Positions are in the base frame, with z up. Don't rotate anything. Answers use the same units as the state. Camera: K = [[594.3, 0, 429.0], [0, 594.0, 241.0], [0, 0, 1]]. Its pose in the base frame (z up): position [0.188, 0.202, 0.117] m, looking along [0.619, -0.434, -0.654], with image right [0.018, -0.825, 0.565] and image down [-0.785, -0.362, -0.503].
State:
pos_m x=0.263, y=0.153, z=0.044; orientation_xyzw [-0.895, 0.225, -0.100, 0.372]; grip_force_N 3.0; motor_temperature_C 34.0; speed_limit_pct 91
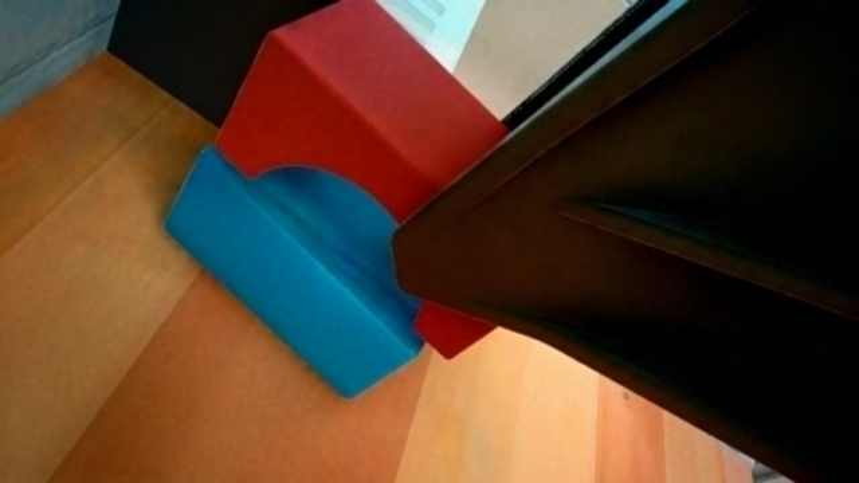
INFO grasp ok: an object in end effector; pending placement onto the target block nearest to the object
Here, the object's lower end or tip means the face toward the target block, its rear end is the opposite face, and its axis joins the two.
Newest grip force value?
3.0 N
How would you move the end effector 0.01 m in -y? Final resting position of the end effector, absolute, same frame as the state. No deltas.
x=0.263, y=0.143, z=0.044
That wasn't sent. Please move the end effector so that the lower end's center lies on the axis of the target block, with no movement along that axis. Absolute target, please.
x=0.263, y=0.156, z=0.044
